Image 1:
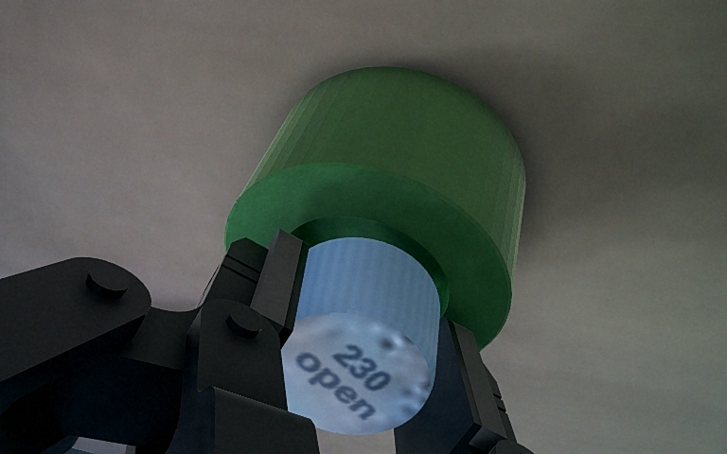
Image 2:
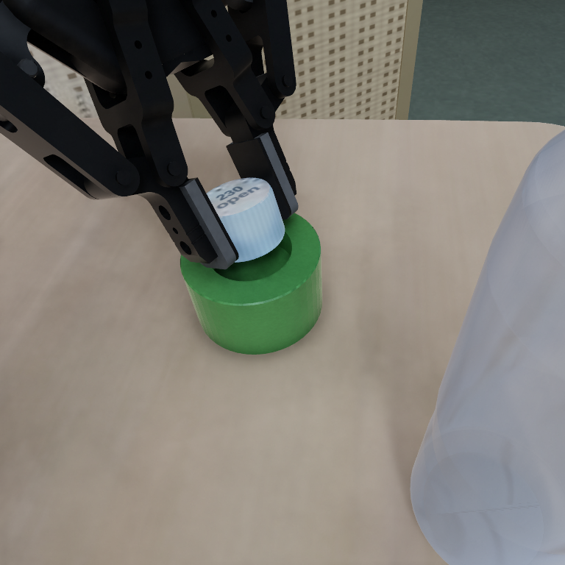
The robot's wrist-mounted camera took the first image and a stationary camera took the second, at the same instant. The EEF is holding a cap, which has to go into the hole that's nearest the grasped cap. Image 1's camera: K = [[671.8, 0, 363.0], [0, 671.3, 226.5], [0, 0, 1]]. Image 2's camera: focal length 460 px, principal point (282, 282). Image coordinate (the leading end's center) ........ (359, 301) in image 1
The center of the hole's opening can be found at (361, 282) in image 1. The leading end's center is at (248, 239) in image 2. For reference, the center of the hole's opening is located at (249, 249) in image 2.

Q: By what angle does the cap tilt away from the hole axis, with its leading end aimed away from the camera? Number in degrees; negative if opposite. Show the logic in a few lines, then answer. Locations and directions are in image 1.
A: If it were straight, the cap would be seen about 51° from end-on
It's seen about 40° from end-on
Its tail end leans 51 - 40 = 11° nearer to the camera, so its leading end points further from the camera
Answer: 11
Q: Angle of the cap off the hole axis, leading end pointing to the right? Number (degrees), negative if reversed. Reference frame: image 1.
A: -5
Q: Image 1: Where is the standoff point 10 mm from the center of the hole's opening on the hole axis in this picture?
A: (349, 317)
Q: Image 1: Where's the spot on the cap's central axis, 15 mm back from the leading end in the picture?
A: (350, 350)
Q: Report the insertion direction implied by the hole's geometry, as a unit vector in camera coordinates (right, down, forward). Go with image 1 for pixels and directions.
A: [0.25, -0.66, 0.71]
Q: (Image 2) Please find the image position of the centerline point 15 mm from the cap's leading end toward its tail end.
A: (238, 210)
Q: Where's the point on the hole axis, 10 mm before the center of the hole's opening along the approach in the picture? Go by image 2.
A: (246, 233)
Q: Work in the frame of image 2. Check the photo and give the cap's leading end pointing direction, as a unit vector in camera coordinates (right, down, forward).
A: [0.24, 0.76, 0.61]
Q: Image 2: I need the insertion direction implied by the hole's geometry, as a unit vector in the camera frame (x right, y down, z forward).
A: [0.09, 0.66, 0.74]
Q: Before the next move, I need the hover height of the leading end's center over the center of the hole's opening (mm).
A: 5.3 mm
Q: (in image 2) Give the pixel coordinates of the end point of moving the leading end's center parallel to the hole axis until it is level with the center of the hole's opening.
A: (250, 248)
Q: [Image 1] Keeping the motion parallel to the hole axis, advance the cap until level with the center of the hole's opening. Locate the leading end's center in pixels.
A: (365, 283)
